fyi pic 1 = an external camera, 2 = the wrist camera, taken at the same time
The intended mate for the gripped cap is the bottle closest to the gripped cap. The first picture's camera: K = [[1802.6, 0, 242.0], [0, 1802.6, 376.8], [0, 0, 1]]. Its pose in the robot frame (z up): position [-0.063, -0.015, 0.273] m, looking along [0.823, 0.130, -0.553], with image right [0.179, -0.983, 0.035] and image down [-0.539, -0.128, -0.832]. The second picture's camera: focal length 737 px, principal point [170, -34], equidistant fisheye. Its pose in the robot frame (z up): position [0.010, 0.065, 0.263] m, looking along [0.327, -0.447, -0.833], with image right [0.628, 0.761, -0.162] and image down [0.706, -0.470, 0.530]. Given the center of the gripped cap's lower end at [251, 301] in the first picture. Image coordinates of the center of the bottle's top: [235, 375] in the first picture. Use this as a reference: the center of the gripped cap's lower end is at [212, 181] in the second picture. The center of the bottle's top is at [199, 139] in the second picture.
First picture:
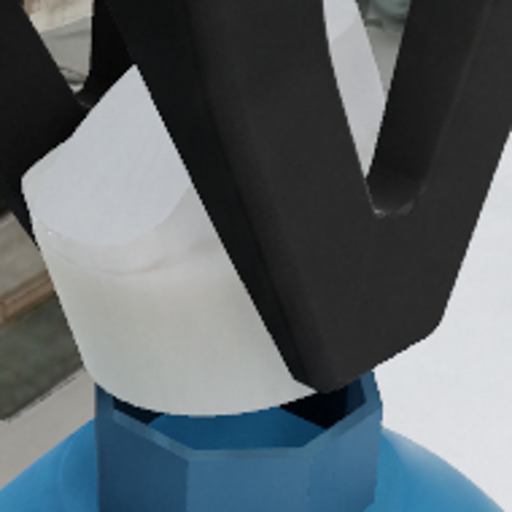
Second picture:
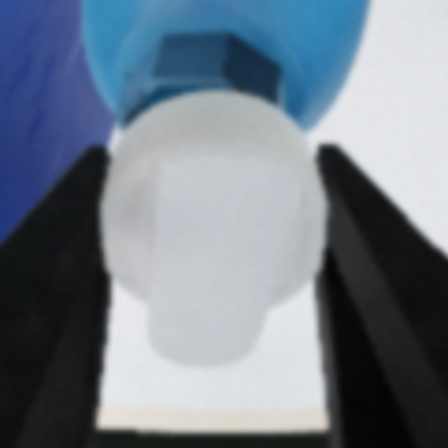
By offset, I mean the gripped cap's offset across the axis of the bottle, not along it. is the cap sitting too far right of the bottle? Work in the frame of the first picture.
yes
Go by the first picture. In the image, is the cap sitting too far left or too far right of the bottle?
Right
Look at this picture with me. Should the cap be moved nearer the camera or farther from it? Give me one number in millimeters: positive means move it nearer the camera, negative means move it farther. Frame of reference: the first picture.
+4.6 mm
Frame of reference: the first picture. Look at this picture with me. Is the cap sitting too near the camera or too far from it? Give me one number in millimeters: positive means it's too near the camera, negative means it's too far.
-4.6 mm
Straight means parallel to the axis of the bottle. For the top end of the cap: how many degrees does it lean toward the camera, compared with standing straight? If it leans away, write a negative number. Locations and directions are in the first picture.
+5°
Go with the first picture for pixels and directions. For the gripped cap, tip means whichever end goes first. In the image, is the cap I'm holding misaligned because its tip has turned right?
Yes
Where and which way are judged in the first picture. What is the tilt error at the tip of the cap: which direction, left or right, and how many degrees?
Right, 15°
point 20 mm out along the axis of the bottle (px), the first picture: [244, 173]
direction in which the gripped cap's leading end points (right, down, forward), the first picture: [0.23, 0.77, 0.60]
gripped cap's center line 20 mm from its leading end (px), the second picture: [214, 268]
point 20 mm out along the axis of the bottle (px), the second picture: [179, 243]
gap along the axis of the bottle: 0.49 cm
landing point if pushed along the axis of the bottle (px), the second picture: [216, 158]
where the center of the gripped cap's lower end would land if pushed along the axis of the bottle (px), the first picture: [249, 348]
